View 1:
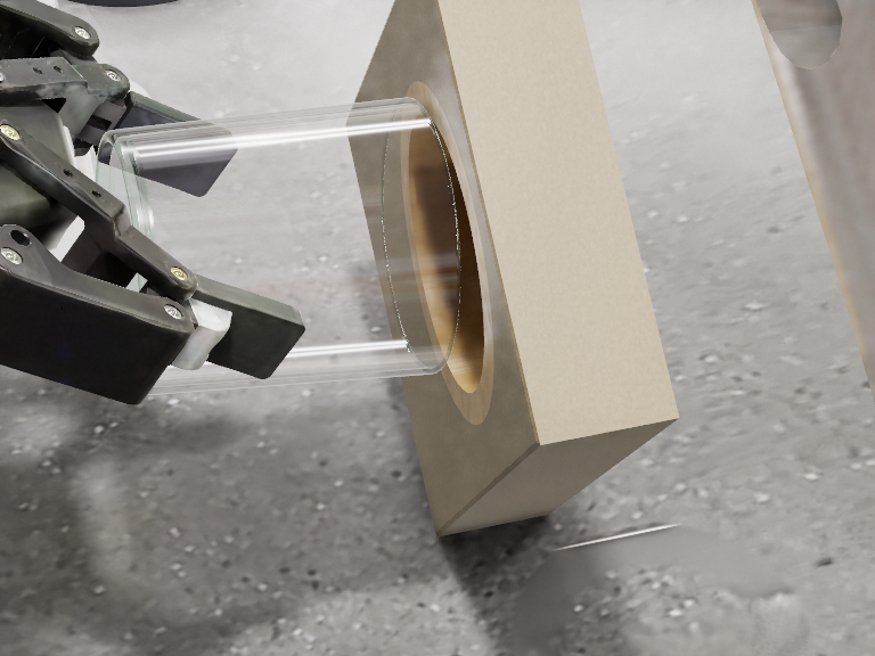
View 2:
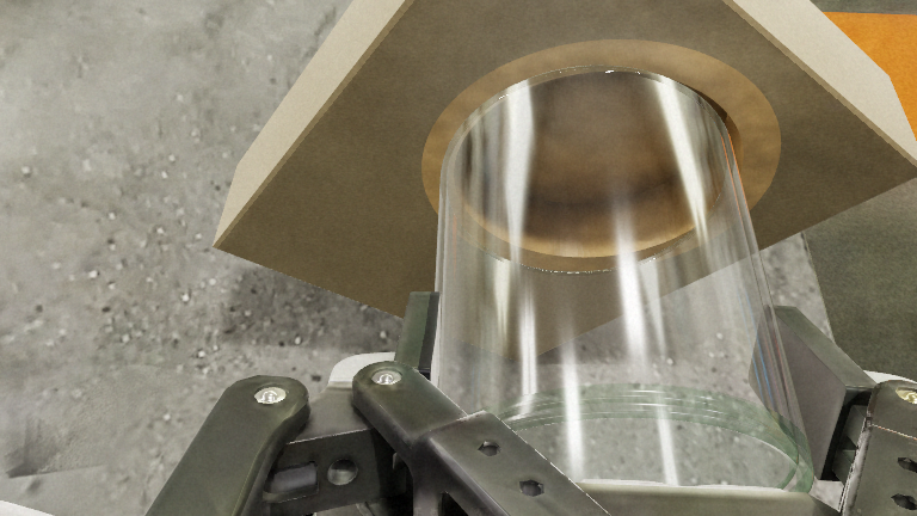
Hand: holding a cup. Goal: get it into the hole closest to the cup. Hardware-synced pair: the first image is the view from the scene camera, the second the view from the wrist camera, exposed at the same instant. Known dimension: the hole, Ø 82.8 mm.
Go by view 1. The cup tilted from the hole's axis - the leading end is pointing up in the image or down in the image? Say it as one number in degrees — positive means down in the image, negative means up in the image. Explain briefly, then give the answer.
Leading end at (422, 235)
50 mm back along its center line: (255, 251)
If it were straight, that would be at (255, 265)
The difference has a component of 13.6 px up in the image
At about 3.48 px/mm, that's 13.6 / 3.48 = 3.9 mm
Its back end leans asin(3.9 / 50) = 4° that way, so its leading end points down in the image
So: 4

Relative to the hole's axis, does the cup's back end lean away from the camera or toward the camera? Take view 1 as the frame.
toward
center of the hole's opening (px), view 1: (444, 254)
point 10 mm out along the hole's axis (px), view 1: (411, 260)
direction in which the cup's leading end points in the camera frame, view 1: [0.96, -0.10, 0.27]
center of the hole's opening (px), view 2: (593, 180)
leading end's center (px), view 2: (582, 184)
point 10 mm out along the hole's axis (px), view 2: (595, 207)
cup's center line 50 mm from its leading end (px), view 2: (596, 330)
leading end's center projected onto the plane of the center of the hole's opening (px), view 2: (581, 169)
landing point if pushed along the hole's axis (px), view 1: (440, 232)

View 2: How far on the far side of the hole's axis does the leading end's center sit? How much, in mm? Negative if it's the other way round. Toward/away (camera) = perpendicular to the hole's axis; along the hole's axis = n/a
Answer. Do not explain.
-5.5

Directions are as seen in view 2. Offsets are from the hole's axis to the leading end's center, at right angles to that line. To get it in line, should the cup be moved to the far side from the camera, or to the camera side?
To the far side from the camera, 5.5 mm.

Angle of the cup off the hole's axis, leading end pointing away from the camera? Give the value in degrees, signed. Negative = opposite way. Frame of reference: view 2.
6

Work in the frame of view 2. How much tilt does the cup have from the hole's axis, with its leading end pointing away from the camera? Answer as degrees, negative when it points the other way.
6
